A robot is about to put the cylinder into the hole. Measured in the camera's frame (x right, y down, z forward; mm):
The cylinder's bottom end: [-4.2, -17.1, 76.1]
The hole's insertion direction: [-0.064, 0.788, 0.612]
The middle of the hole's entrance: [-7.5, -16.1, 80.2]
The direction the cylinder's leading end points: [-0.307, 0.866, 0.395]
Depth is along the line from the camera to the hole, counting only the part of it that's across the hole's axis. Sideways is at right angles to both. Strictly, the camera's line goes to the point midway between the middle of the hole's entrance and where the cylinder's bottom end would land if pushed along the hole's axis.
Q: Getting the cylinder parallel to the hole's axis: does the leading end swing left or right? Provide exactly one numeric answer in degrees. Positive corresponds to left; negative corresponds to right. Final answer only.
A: -14.9
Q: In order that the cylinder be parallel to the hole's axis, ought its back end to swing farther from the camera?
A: No
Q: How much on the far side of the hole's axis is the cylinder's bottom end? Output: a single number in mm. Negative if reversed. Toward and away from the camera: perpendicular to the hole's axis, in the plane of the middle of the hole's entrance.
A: -2.7
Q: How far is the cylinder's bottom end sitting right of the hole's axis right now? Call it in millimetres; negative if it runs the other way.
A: 2.9
